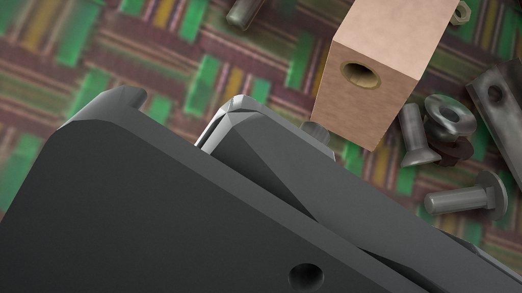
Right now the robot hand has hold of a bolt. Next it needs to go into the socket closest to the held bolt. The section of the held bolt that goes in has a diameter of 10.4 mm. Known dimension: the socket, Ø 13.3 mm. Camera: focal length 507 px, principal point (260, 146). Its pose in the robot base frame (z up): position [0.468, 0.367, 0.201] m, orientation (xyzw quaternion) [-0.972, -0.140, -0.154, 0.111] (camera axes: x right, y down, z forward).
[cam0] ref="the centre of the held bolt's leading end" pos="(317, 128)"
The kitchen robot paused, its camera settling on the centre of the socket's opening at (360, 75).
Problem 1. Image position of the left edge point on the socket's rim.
(343, 66)
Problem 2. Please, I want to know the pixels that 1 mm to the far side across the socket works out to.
1.5
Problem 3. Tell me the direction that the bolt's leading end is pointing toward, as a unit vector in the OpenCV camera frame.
[0.49, -0.81, 0.32]
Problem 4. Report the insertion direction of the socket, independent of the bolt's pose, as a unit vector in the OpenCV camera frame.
[0.49, -0.81, 0.32]
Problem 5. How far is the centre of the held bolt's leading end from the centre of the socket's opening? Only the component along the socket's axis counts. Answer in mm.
29.1 mm
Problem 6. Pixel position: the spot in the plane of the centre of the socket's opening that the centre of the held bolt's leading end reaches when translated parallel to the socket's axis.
(356, 60)
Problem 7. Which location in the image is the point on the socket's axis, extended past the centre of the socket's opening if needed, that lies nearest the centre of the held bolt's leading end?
(323, 141)
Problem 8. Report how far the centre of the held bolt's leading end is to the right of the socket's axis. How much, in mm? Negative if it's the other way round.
-3.8
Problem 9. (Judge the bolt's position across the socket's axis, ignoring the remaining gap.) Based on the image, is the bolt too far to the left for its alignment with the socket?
Yes
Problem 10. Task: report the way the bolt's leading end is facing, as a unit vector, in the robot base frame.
[0.28, 0.96, 0.01]
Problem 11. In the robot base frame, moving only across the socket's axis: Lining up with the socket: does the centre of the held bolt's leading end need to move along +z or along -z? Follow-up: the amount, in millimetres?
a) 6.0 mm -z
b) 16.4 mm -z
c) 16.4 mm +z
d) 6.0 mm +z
a
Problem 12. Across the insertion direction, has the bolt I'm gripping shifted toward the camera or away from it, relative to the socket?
It has shifted toward the camera.
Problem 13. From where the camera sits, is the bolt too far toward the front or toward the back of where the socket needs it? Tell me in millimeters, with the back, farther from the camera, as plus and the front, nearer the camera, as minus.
-7.4 mm
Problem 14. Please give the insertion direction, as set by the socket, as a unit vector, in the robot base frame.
[0.28, 0.96, 0.00]
